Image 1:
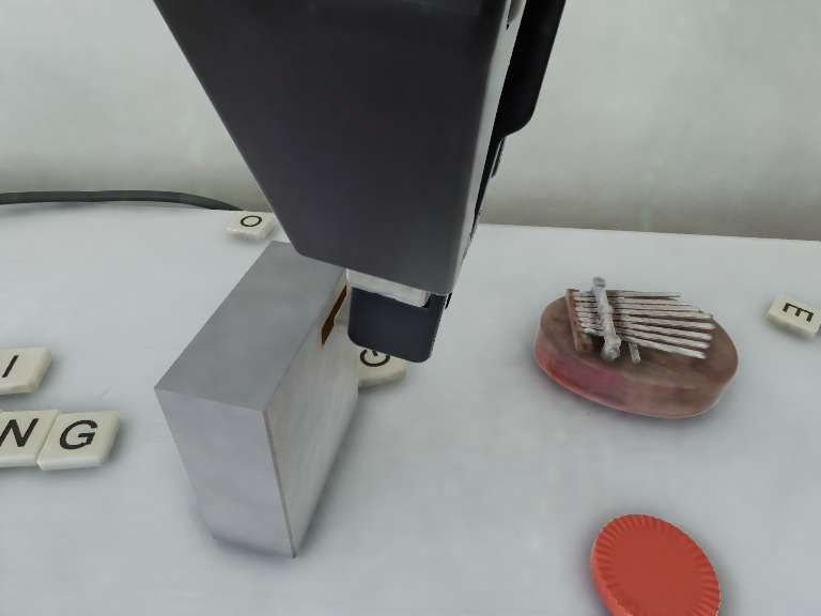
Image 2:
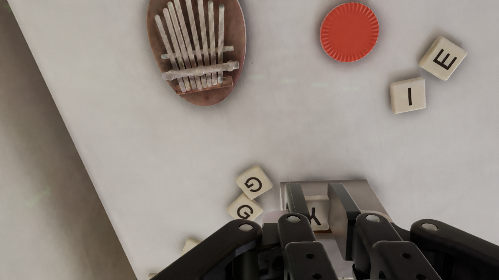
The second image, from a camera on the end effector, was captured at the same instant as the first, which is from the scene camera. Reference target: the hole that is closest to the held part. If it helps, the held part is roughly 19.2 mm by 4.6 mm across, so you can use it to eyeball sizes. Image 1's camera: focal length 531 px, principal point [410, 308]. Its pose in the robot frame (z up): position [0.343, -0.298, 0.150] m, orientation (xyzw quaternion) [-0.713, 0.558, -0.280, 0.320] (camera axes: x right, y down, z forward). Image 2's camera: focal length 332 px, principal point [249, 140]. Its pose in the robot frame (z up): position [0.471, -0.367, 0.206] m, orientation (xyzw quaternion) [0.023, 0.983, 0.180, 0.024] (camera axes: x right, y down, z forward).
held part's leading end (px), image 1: [345, 302]
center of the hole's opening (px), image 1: [334, 314]
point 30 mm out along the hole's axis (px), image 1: [443, 334]
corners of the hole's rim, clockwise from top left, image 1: [346, 283], [347, 299], [322, 347], [320, 330]
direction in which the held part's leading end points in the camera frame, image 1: [-0.96, -0.17, 0.20]
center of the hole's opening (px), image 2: [318, 229]
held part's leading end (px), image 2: [310, 228]
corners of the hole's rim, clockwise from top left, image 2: [298, 226], [336, 226], [338, 232], [299, 233]
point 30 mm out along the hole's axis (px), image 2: [319, 179]
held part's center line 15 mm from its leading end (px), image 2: [312, 204]
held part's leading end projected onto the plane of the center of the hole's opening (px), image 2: [310, 231]
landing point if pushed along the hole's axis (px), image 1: [339, 301]
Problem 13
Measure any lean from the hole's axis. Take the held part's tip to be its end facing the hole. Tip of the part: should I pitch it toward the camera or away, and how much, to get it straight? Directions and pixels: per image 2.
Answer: Toward, 2°
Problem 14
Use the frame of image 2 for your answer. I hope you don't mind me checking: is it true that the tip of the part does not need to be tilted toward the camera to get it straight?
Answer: No
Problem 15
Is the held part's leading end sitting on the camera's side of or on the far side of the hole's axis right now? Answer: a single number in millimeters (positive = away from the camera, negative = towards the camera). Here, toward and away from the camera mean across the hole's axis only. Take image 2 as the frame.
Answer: -1.8
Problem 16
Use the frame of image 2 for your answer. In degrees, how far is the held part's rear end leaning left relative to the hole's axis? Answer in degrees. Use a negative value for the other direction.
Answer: -3
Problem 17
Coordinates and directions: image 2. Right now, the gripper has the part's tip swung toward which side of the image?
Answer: Left
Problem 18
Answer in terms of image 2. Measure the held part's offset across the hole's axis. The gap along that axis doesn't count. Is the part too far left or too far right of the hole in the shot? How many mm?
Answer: Left, 4.0 mm
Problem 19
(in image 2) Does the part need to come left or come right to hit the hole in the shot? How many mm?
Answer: Right, 4.0 mm
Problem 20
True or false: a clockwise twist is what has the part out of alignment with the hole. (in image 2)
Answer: False
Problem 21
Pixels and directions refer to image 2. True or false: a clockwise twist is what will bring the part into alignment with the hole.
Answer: True
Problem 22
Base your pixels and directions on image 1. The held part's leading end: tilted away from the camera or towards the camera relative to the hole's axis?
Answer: away
